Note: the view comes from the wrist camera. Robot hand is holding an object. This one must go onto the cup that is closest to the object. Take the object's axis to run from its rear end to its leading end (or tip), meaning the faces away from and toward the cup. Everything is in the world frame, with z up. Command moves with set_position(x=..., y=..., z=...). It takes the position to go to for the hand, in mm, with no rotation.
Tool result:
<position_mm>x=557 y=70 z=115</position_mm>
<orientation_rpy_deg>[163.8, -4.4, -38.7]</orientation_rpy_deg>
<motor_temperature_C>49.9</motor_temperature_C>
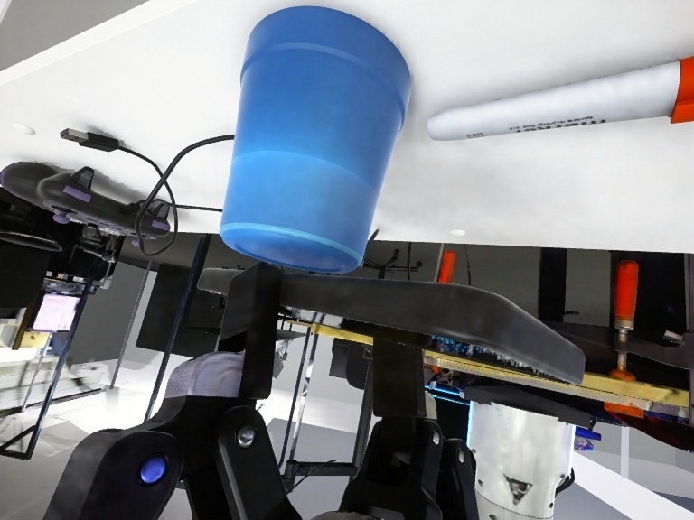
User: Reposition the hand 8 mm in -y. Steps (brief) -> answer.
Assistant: Now at x=557 y=70 z=115
Move by x=0 y=-8 z=0
x: 557 + 0 = 557
y: 70 - 8 = 62
z: 115 + 0 = 115
Final answer: set_position(x=557, y=62, z=115)
